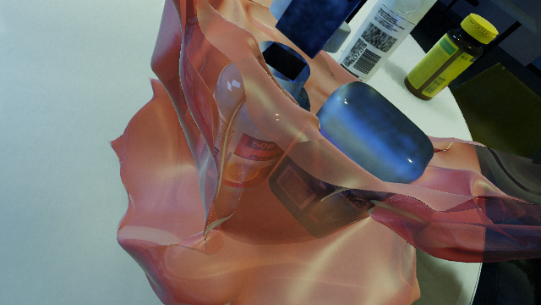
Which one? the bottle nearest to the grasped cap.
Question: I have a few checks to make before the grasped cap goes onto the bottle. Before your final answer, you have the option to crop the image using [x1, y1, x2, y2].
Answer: [210, 0, 360, 150]
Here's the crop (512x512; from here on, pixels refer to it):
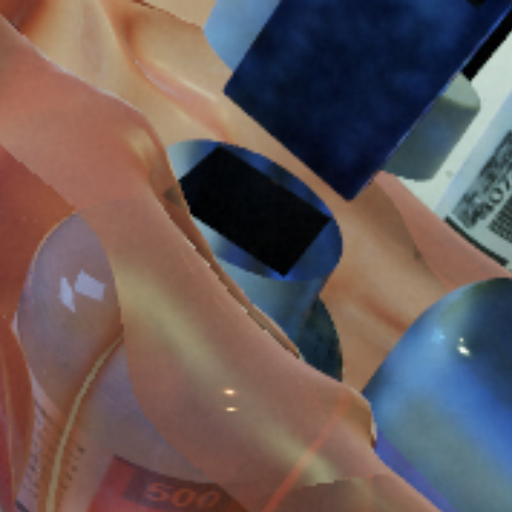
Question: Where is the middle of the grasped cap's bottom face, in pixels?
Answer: (323, 98)
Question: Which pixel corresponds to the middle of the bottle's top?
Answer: (250, 207)
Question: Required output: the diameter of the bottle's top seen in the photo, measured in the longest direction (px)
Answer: 211 px
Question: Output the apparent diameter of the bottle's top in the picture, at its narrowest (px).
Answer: 111 px
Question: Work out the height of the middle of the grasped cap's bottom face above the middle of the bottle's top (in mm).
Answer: 15 mm
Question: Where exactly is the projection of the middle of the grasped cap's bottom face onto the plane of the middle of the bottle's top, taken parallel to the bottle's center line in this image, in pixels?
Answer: (279, 183)
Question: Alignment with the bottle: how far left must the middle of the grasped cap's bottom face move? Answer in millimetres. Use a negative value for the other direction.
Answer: 2
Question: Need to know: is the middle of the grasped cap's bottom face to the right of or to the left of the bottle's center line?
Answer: Right
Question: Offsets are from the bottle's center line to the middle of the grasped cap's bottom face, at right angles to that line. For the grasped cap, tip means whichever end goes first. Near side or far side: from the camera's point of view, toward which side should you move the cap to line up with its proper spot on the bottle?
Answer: Near side
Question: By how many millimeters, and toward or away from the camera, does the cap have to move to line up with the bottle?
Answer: 10 mm toward the camera.
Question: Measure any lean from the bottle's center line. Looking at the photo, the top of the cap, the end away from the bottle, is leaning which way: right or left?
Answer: right
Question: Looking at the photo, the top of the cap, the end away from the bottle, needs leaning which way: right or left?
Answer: left
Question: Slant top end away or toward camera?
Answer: toward
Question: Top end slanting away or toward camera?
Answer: away
